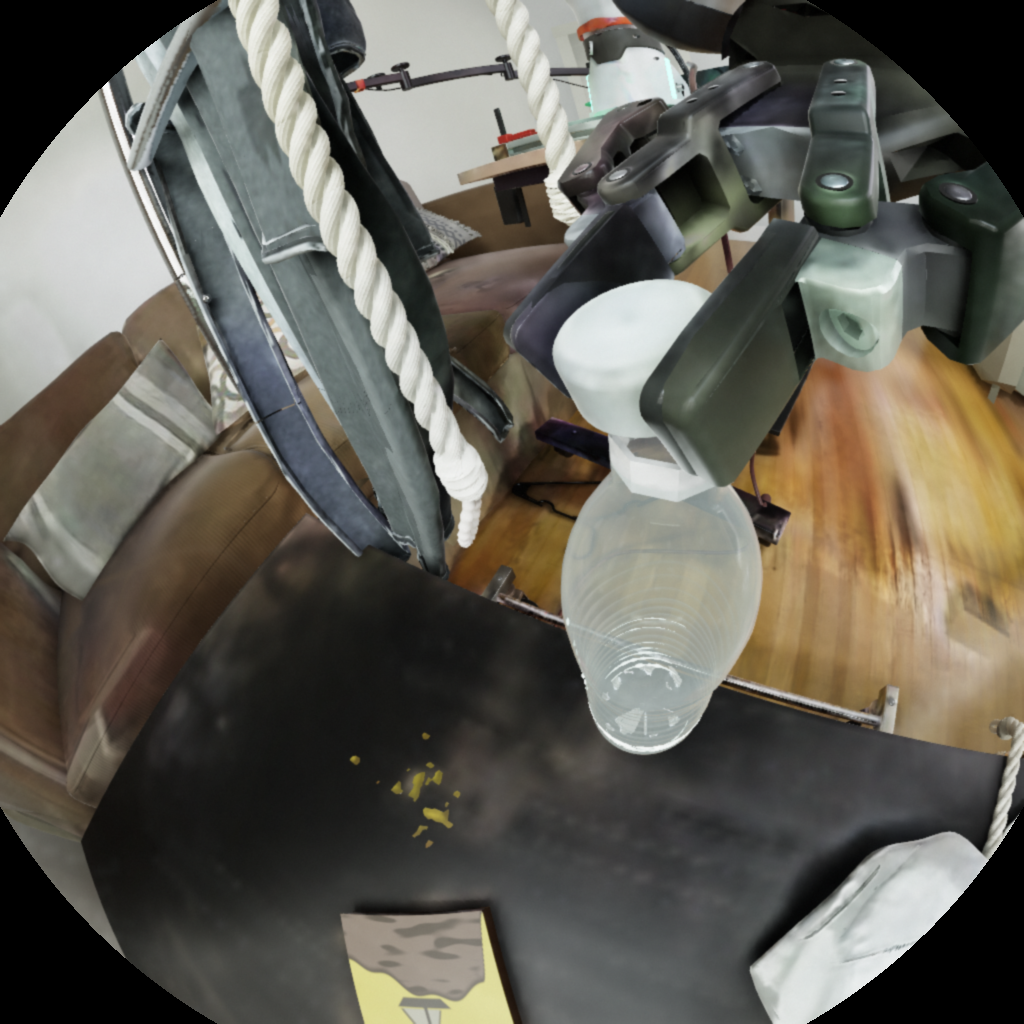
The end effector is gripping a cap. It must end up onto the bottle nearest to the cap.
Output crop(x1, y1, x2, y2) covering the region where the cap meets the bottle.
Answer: crop(550, 290, 830, 570)
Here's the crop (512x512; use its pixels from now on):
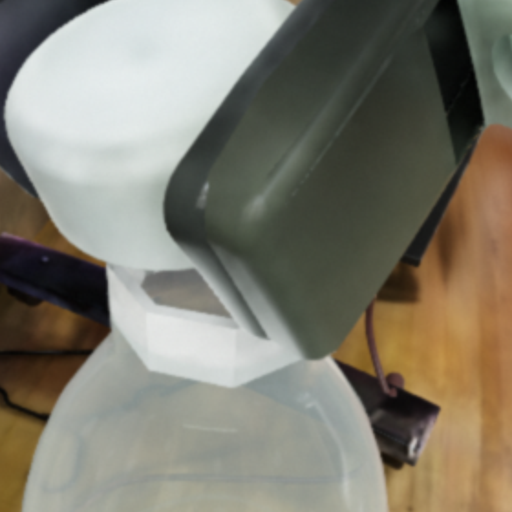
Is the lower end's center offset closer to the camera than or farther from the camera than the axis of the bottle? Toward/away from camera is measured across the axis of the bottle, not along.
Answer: closer
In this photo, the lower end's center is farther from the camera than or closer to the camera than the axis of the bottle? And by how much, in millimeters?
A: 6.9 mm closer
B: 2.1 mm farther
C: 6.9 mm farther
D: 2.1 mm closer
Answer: D
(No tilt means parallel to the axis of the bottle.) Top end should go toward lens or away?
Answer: away
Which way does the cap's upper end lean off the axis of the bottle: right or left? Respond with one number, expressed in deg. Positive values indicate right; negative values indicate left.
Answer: -11.1
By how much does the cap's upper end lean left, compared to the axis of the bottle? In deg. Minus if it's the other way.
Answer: 11.1
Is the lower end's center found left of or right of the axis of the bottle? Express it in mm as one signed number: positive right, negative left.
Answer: -2.5
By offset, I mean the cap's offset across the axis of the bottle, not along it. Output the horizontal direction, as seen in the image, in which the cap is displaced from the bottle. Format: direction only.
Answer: left
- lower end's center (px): [188, 157]
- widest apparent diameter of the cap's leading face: 298 px
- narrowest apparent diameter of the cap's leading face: 196 px
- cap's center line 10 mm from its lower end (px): [160, 74]
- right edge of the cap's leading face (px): [338, 134]
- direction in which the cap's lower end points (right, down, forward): [0.47, 0.51, 0.72]
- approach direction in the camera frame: [0.25, 0.67, 0.70]
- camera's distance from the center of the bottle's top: 8.3 cm
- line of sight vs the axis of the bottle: 53.6 degrees
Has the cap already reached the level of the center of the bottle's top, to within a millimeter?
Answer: no
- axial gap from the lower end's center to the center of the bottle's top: 13.1 mm
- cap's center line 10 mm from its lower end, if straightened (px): [181, 61]
